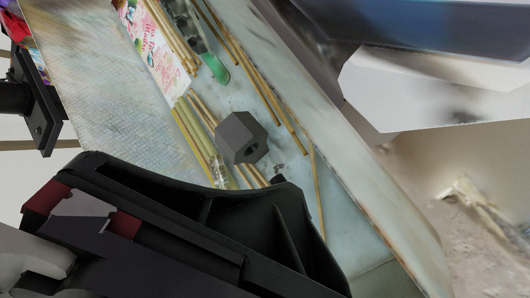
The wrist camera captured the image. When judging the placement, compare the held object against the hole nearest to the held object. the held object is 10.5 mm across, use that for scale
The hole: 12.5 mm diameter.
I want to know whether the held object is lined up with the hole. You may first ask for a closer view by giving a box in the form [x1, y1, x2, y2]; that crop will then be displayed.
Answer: [210, 100, 310, 200]
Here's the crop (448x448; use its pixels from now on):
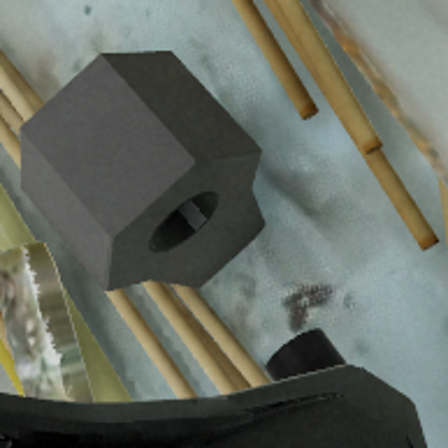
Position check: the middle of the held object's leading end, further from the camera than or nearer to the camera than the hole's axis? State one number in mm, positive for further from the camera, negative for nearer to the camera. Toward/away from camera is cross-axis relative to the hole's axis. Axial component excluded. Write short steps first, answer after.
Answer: Leading end at [294, 352], hole at [184, 222]
Gap along the axis ≈ 28.4 mm
Pushed straight in, it lands at [176, 214]
Its miss has a component of 11.1 px nearer to the camera
Scale that way ≈ 2.4 px/mm
Offset = 11.1 / 2.4 = 4.6 mm
Answer: -4.6
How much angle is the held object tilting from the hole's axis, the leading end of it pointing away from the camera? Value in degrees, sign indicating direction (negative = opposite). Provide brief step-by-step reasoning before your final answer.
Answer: If it were straight, the held object would be seen about 77° from end-on
It's seen about 71° from end-on
Its tail end leans 77 - 71 = 6° nearer to the camera, so its leading end points further from the camera
Answer: 6
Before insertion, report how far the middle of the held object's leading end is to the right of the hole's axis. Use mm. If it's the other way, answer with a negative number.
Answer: -0.1
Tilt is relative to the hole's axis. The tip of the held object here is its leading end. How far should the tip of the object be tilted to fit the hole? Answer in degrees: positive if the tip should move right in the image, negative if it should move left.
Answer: -4°
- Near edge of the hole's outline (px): [174, 211]
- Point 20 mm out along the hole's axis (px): [264, 315]
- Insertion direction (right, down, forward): [-0.62, -0.71, 0.34]
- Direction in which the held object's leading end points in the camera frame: [-0.54, -0.72, 0.44]
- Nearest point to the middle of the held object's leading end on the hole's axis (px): [299, 356]
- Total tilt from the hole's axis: 7°
